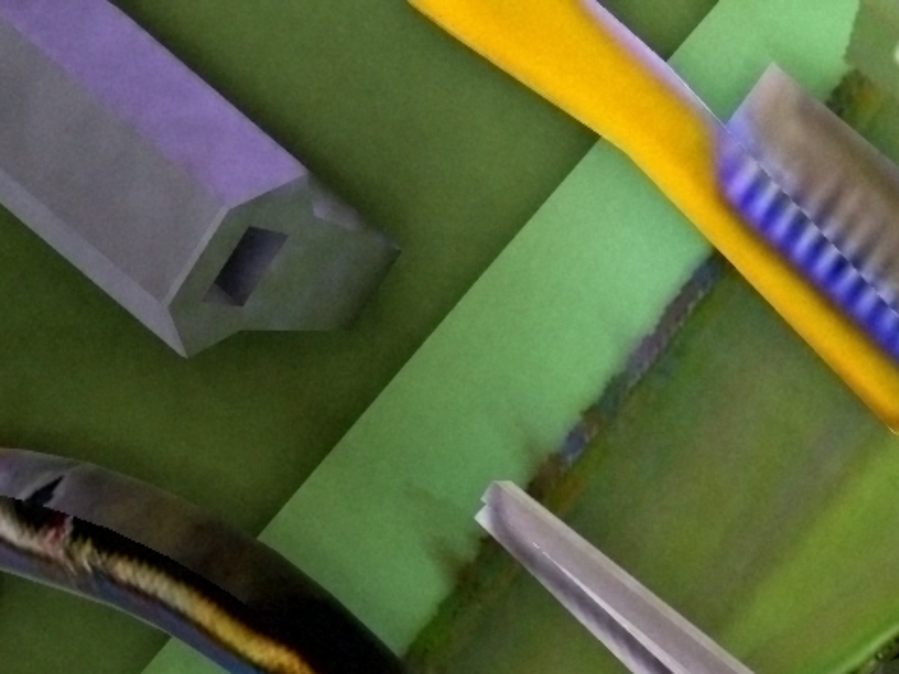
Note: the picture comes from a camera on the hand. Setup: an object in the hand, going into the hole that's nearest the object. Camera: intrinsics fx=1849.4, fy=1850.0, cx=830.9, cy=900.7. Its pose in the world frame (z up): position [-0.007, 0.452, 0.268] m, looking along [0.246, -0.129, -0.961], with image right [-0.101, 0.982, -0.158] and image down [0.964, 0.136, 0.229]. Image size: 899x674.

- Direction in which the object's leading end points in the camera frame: [-0.76, -0.65, -0.05]
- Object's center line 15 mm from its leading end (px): [615, 603]
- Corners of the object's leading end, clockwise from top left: [492, 479], [511, 480], [486, 513], [467, 513]
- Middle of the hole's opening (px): [245, 267]
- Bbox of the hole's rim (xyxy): [201, 225, 289, 307]
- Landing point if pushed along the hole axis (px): [200, 251]
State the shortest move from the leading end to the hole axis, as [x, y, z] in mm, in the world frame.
[0.5, -0.3, -9.7]
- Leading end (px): [489, 496]
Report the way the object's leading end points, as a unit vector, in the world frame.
[-0.56, -0.83, 0.02]
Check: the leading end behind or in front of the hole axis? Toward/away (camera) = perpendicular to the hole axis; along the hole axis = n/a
In front
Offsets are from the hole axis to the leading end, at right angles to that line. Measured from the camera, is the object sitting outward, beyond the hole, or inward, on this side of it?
Inward
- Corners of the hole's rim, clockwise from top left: [249, 225], [289, 234], [242, 307], [201, 301]
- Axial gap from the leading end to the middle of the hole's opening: 34.4 mm
